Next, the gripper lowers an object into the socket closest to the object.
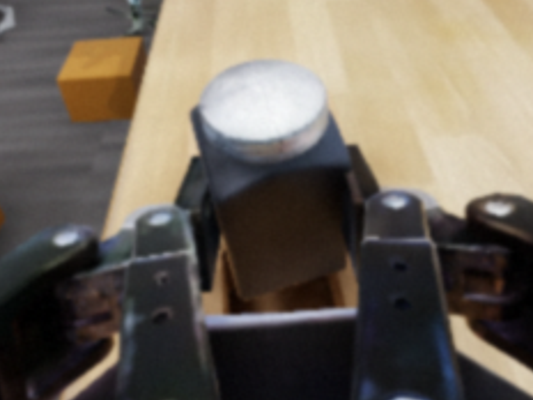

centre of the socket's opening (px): (281, 292)
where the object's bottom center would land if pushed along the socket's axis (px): (278, 244)
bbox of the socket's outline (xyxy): [220, 238, 354, 356]
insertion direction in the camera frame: [0.09, 0.80, 0.60]

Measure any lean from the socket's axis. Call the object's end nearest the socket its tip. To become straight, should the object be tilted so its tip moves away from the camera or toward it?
It should be tilted so its tip moves toward the camera.

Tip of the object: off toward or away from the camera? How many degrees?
Away, 8°

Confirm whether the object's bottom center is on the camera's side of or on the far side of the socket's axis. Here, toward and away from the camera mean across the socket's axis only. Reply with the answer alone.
far side
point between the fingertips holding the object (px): (276, 180)

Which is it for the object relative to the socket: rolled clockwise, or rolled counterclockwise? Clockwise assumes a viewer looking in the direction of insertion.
counterclockwise

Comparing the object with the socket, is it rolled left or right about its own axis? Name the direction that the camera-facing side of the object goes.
right
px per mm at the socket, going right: 3.3
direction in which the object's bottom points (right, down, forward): [0.09, 0.71, 0.70]
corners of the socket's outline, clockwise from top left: (220, 250), (329, 238), (354, 342), (224, 356)
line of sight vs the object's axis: 31 deg
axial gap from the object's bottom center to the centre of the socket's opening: 3.5 mm

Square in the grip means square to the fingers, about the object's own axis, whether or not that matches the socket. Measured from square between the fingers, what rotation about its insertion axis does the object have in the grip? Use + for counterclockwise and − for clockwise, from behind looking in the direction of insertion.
15°

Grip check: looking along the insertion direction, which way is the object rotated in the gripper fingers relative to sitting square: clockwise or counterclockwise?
Counterclockwise

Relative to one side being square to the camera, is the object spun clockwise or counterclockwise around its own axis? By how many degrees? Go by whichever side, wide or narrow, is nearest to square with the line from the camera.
counterclockwise, 13 deg
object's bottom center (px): (278, 237)
